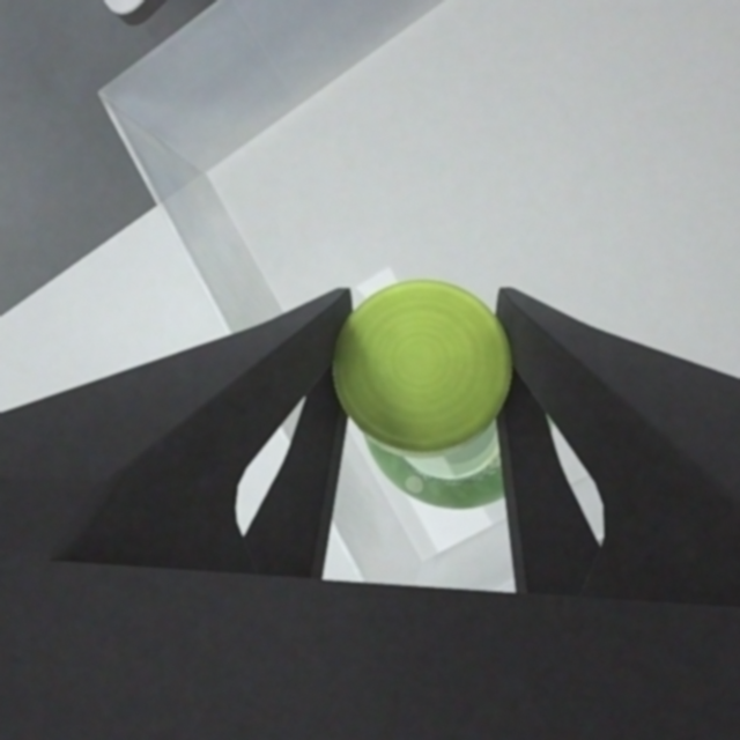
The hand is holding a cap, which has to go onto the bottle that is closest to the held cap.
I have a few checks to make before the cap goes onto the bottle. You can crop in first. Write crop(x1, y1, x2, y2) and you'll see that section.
crop(270, 260, 630, 620)
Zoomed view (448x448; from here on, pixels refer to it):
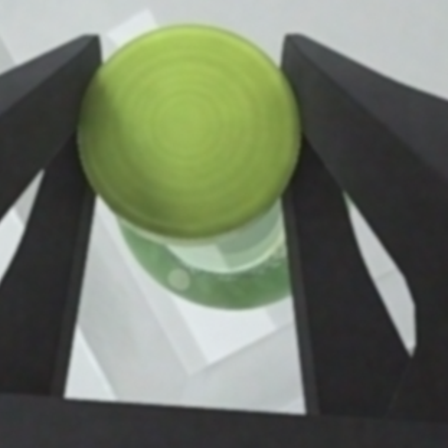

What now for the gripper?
Tilt the cap's rear end 5° left and 11° down in the image, pivoting on its leading end. Move the cap 3 mm right and 10 mm down in the image. Then slide it straight on.

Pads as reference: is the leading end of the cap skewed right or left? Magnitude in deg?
right, 1°
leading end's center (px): (188, 144)
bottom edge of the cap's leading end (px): (188, 247)
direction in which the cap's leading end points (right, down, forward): [0.12, 0.23, 0.96]
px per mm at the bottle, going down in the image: 5.3

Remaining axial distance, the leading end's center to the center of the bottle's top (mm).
Unclear from nearly end-on: roughly 24 to 37 mm. A side view would help.
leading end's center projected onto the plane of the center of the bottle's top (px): (203, 148)
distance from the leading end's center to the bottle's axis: 11 mm
